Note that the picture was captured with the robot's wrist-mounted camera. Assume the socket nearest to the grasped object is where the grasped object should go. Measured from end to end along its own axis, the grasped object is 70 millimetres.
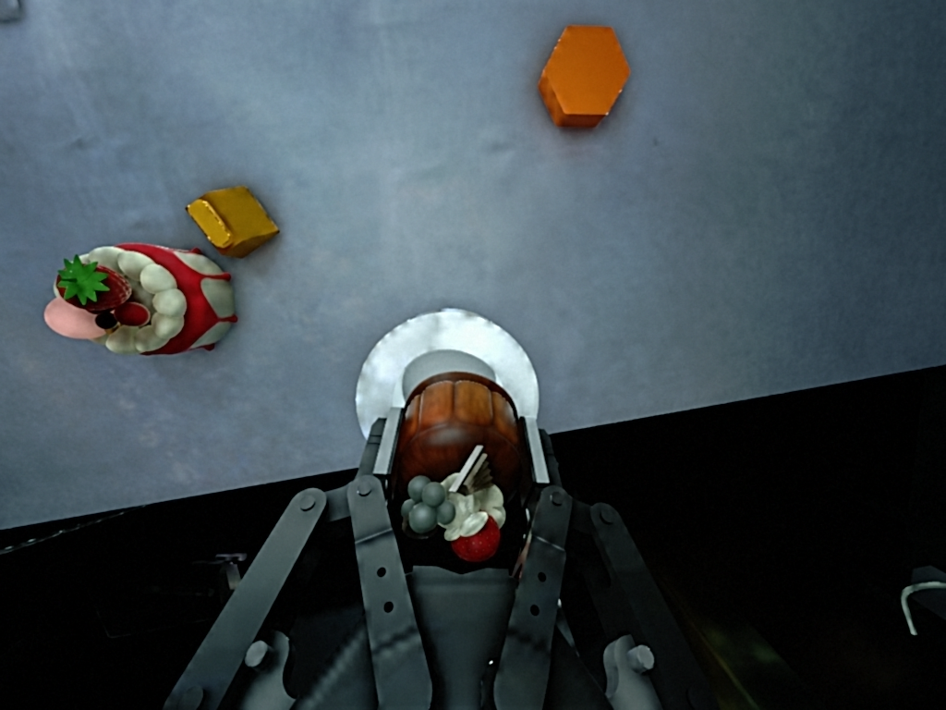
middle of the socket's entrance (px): x=449, y=403
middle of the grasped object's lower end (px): x=460, y=421
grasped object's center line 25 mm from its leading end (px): x=458, y=451
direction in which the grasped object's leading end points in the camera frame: [-0.01, -0.38, 0.92]
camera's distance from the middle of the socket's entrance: 19.3 cm
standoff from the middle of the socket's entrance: 13.2 mm
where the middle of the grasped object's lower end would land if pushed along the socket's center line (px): x=459, y=413
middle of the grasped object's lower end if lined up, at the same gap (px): x=448, y=411
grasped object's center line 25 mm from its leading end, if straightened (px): x=461, y=441
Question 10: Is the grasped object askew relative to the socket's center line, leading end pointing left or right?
right
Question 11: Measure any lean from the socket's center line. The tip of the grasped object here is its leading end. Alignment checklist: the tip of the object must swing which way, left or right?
left
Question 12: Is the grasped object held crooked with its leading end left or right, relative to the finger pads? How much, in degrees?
right, 2°
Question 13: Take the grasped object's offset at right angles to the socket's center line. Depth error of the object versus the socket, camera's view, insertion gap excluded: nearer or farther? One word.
farther
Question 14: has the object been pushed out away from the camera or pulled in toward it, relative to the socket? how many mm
pushed out away from the camera, 5.9 mm
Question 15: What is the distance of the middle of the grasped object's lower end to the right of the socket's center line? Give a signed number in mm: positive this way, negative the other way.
+6.0
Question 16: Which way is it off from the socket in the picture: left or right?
Right
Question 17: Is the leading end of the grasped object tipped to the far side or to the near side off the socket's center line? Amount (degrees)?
near side, 12°
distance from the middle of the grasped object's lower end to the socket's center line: 8.4 mm
